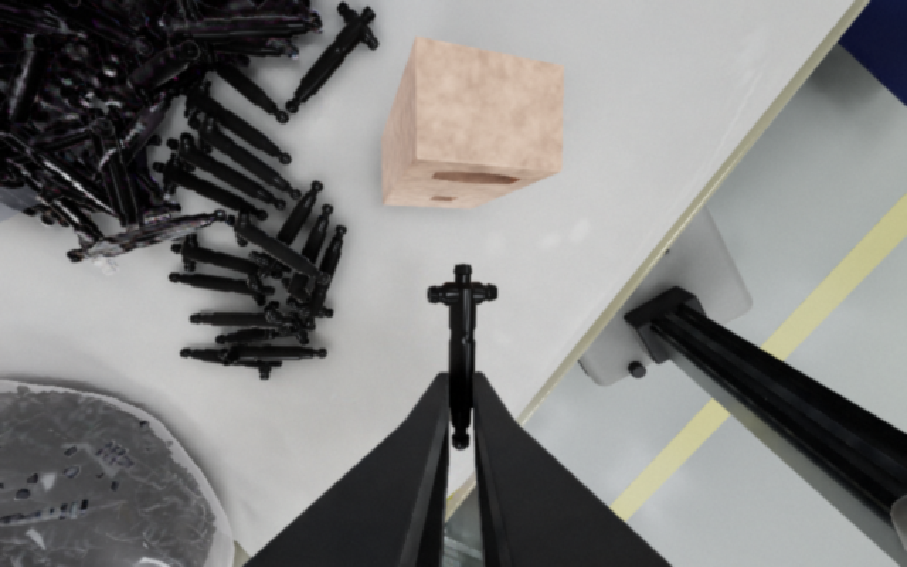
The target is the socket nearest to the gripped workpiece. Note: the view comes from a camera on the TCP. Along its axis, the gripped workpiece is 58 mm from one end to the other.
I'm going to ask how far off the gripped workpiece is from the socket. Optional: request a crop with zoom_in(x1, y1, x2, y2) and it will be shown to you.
zoom_in(270, 110, 720, 560)
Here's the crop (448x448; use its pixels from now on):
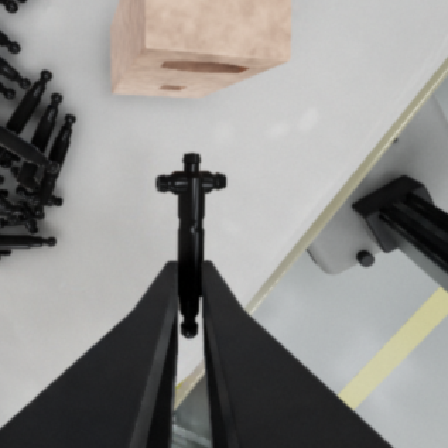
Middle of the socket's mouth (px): (204, 67)
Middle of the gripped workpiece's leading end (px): (191, 153)
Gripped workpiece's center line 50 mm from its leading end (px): (189, 311)
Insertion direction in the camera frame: [0.00, -1.00, -0.05]
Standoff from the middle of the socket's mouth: 25.2 mm
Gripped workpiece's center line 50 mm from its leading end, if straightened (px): (191, 317)
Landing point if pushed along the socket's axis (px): (192, 67)

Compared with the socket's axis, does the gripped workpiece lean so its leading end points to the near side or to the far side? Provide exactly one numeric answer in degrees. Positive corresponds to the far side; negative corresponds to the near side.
-4

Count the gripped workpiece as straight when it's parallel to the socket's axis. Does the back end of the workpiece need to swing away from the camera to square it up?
No

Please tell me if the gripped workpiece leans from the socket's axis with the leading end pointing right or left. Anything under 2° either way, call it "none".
none

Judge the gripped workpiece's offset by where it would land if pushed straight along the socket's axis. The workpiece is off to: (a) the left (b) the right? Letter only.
a
